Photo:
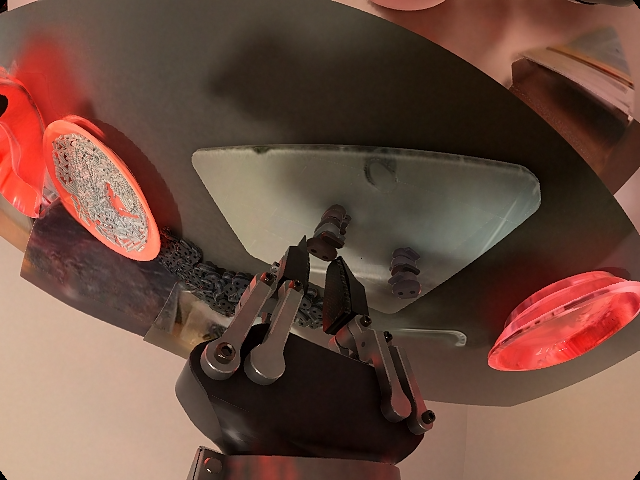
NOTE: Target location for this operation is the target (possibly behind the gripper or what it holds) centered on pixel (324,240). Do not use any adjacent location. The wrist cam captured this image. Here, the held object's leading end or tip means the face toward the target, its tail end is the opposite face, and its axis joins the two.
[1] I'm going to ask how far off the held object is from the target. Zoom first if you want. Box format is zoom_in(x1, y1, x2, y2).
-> zoom_in(280, 190, 380, 290)
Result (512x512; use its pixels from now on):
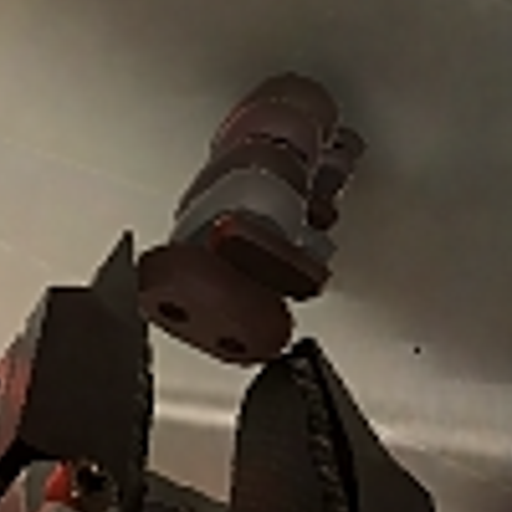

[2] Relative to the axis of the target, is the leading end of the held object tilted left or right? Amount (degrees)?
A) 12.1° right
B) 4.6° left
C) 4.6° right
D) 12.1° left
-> C

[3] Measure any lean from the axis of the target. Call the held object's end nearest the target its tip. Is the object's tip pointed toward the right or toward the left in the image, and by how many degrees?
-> Toward the right, 4.6°

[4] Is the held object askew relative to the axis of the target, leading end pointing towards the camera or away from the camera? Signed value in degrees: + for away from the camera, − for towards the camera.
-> -12.4

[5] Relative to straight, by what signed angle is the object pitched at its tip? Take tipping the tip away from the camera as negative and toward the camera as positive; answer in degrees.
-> +12.4°

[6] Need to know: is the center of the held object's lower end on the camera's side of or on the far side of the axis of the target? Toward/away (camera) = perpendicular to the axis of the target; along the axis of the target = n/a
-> far side

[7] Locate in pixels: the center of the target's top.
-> (229, 256)

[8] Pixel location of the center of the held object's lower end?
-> (219, 282)

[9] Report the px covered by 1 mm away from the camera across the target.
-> 5.3

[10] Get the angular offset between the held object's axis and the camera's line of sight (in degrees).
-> 61.2

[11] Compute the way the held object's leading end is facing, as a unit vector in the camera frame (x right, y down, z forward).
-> [0.31, -0.81, 0.49]

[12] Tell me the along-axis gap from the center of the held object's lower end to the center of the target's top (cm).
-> 0.2

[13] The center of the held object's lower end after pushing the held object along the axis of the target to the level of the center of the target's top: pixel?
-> (223, 268)

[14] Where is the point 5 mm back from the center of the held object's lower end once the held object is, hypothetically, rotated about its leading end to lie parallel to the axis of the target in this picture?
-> (212, 310)
